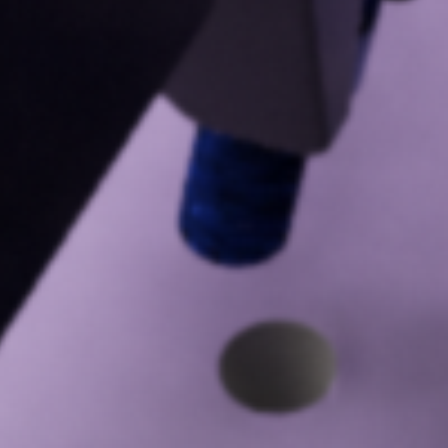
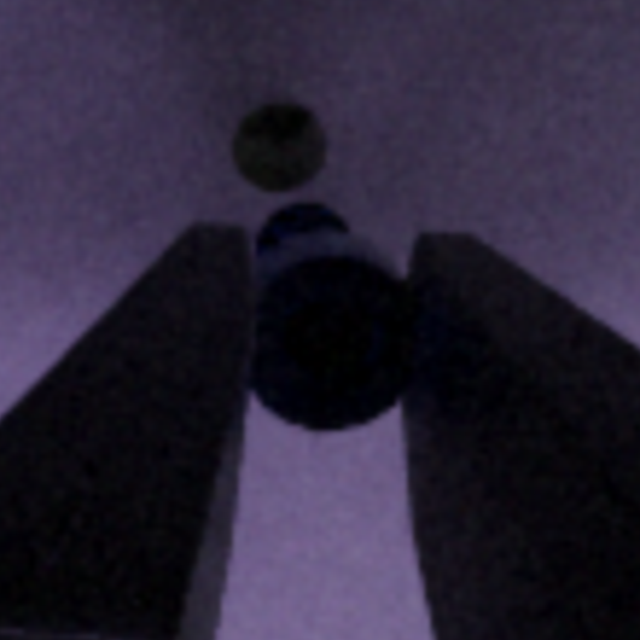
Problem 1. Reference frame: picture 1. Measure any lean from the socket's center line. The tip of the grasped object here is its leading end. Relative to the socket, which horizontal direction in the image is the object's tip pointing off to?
Left
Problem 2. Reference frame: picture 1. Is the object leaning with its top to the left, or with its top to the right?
Top to the right
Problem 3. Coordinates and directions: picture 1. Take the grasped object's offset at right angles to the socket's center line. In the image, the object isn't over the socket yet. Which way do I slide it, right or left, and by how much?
Right, 2.8 mm
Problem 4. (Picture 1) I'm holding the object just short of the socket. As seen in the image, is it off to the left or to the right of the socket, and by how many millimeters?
To the left, 2.8 mm
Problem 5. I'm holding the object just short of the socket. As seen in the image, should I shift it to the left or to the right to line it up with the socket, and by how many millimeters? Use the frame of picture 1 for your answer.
To the right, 2.8 mm
